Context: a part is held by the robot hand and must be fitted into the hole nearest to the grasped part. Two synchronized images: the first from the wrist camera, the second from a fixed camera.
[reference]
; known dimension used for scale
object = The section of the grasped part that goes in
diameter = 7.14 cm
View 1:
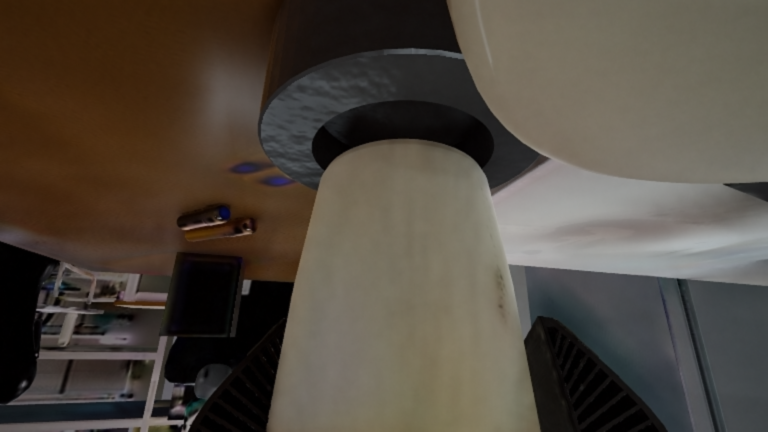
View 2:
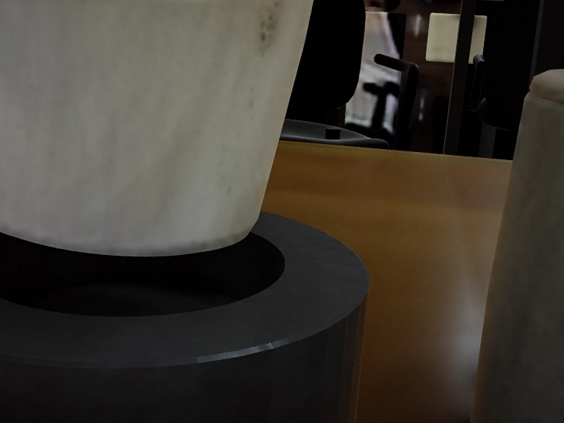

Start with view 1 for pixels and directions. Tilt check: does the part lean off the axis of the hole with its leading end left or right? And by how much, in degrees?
0°
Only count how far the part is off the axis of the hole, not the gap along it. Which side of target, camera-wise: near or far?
Far.
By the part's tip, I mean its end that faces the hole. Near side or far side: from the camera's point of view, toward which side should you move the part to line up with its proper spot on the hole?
Near side
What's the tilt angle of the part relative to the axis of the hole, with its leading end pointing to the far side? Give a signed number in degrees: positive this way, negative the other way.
5
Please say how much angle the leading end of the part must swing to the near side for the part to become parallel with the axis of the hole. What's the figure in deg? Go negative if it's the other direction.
5
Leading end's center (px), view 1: (402, 183)
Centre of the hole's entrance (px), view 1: (401, 157)
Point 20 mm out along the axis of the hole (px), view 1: (401, 202)
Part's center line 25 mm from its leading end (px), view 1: (402, 239)
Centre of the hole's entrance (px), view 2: (131, 254)
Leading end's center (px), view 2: (112, 215)
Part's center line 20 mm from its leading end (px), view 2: (120, 131)
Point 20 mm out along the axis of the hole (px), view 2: (132, 173)
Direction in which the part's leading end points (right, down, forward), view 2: [-0.15, 0.96, 0.24]
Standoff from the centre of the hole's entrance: 10 mm
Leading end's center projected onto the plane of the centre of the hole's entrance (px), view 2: (111, 255)
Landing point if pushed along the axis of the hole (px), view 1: (402, 162)
